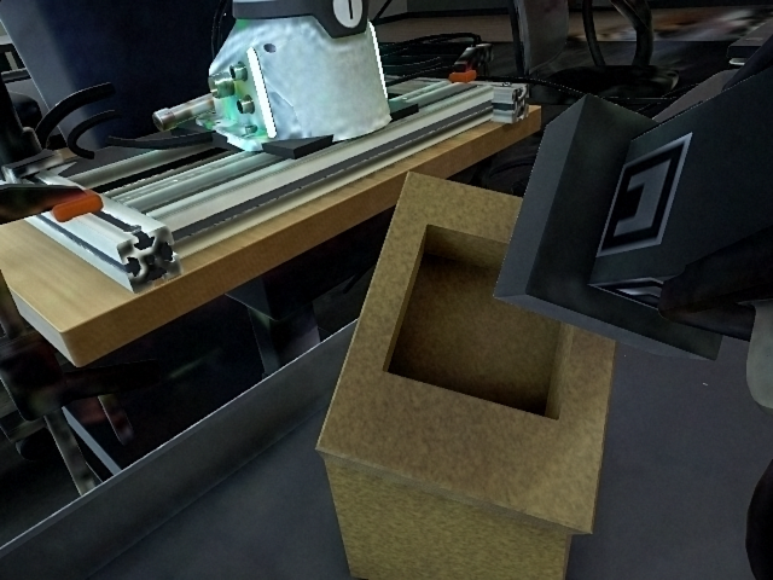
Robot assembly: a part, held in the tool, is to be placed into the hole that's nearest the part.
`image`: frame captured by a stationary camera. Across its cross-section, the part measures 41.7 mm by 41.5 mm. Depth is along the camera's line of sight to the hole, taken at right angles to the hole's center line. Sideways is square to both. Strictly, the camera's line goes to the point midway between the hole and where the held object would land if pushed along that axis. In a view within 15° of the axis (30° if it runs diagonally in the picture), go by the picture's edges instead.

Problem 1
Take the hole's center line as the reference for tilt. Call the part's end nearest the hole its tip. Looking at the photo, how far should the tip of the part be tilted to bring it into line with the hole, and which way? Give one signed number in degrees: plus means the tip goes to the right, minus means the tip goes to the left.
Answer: 19°
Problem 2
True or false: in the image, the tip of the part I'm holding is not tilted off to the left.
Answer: False
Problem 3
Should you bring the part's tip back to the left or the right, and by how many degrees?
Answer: The right, 19°
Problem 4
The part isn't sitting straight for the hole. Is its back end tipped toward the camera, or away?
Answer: Toward
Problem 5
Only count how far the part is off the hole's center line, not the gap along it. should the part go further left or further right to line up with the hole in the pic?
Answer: further left
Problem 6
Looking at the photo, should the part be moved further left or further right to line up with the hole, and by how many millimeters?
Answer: Further left, 14.7 mm
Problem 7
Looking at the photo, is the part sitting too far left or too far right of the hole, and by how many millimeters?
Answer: Too far right, 14.7 mm
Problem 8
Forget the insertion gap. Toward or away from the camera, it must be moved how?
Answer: Toward the camera
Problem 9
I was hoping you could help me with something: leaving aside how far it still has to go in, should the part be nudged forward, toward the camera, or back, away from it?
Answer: forward
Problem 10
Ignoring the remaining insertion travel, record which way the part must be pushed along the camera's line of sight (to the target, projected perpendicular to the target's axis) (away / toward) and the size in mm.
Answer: Toward, 19.4 mm
